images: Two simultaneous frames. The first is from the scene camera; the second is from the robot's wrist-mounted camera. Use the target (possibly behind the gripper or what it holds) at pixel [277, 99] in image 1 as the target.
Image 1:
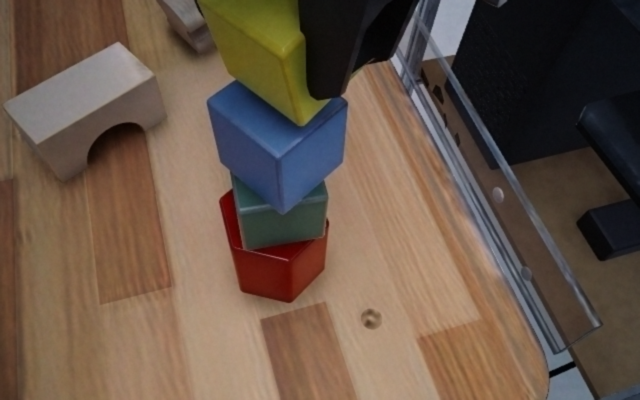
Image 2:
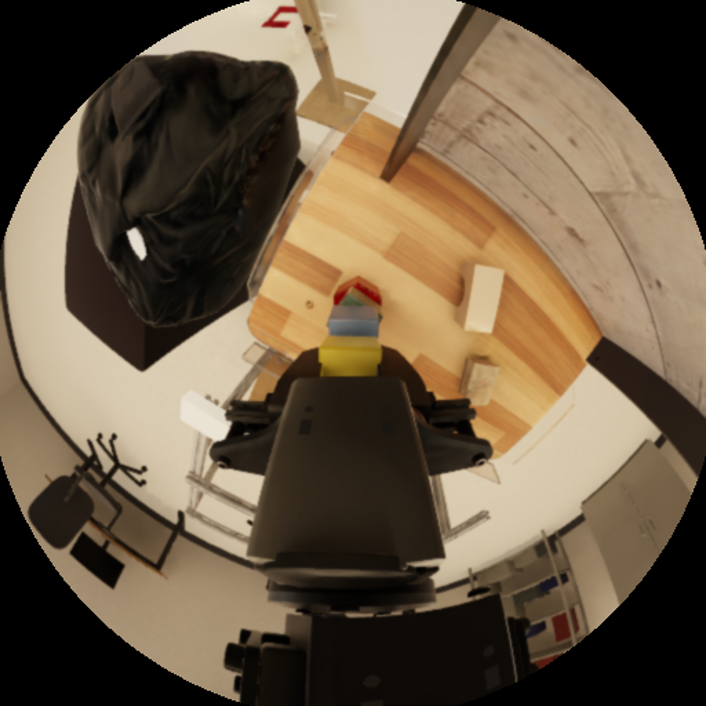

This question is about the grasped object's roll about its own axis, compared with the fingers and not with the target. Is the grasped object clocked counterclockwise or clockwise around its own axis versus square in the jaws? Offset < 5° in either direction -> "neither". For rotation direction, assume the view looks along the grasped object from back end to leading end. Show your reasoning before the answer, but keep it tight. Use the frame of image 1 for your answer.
Across its leading end, its midline runs from (263, 101) to (335, 33)
Square in the fingers, that would run from (264, 102) to (334, 32)
So it's rolled about 2° clockwise
Answer: neither

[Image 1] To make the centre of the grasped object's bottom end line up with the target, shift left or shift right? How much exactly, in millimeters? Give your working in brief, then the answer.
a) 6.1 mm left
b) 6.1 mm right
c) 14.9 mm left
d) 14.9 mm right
Leading end at (300, 66), target at (277, 99)
Gap along the axis ≈ 7.6 mm
Pushed straight on, it lands at (299, 86)
Its miss has a component of 21.5 px right
Scale that way ≈ 3.51 px/mm
Offset = 21.5 / 3.51 = 6.1 mm
Answer: a

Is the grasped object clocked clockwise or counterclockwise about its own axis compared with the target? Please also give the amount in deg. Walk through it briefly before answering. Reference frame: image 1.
Across its leading end, its midline runs from (263, 101) to (335, 33)
Matched to the target, that would run from (263, 101) to (335, 33)
So it's rolled about 0°
Answer: 0°

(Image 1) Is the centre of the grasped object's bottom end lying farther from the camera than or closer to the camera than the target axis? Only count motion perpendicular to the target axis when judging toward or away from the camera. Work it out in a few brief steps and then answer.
Image 1: leading end at (300, 66), target at (277, 99)
Image 2: leading end at (351, 361), target at (353, 342)
Let g be the gap along the axis, d the offset away from image 1's camera, and s the offset to the right in image 1
s ≈ 6.1 mm
In image 1 it looks 9.0 mm out along the axis: 0.67 g + 0.74 d - 0.02 s = 9.0
In image 2 it looks 0.6 mm across the axis (right is positive): 0.79 d - 0.61 s = 0.6
Solving: g = 7.6 mm, d = 5.5 mm
Answer: Farther

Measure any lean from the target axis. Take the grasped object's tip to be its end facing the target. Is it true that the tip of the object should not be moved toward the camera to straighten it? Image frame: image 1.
No

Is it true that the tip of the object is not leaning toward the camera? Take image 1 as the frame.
Yes

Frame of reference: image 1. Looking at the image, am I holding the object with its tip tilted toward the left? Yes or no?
No
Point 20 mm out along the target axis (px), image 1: (277, 45)
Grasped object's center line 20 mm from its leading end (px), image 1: (289, 14)
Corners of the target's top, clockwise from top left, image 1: (203, 99), (277, 48), (350, 100), (278, 159)
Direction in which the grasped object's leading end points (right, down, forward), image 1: [0.10, 0.41, 0.91]
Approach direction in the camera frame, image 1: [-0.06, 0.52, 0.85]
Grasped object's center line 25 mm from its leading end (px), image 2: (349, 375)
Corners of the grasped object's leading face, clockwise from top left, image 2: (325, 335), (377, 336), (375, 385), (326, 384)
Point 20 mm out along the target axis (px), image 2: (350, 358)
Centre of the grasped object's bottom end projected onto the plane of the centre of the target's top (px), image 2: (352, 355)

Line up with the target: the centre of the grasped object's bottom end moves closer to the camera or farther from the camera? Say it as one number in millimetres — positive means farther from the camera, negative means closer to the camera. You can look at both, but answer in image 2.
-8.2

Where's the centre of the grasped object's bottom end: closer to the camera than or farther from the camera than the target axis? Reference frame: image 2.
Farther
